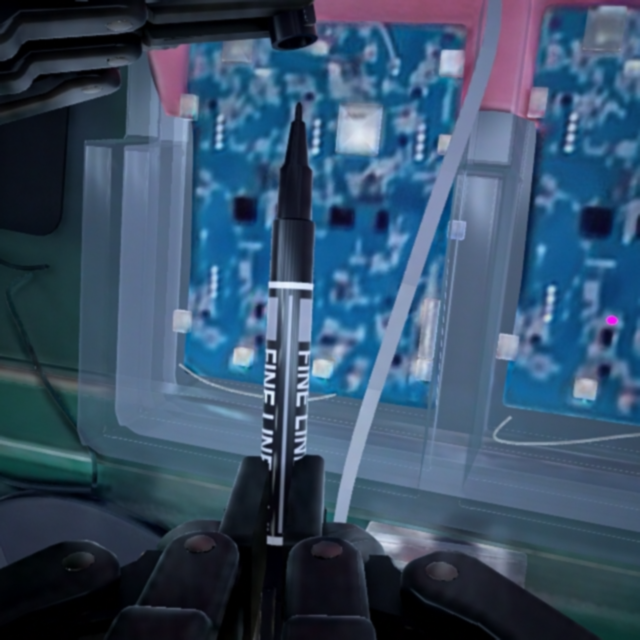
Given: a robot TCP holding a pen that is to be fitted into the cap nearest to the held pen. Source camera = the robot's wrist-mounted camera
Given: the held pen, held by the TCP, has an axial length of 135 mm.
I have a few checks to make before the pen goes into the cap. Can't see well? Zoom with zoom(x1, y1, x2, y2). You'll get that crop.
zoom(120, 0, 390, 270)
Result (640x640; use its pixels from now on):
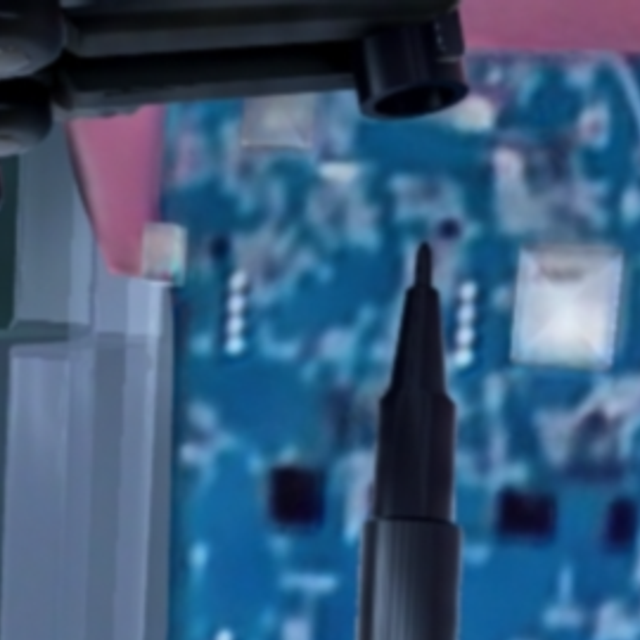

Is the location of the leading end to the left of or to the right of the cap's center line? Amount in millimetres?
Left, 1.1 mm

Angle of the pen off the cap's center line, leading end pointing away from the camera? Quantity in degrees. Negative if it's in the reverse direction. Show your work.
If it were straight, the pen would be seen about 77° from end-on
It's seen about 74° from end-on
Its back end leans 77 - 74 = 3° nearer to the camera, so its leading end points further from the camera
Answer: 3

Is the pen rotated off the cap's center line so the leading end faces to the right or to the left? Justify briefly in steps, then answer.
Leading end at (424, 243)
30 mm back along its center line: (410, 564)
If it were straight, that would be at (476, 561)
The difference has a component of 65.9 px to the left
At about 10.6 px/mm, that's 65.9 / 10.6 = 6.2 mm
Its back end leans asin(6.2 / 30) = 12° that way, so its leading end points to the right
Answer: Right

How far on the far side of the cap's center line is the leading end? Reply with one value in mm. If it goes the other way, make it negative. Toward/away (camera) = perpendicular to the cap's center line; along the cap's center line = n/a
-8.8

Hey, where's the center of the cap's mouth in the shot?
(413, 99)

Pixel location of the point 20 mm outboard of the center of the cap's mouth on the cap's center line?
(447, 305)

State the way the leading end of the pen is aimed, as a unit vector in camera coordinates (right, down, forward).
[0.05, -1.00, -0.02]

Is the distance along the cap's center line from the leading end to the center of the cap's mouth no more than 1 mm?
No

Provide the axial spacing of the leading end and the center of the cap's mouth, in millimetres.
15.7 mm

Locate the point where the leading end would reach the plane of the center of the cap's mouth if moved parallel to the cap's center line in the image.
(397, 72)
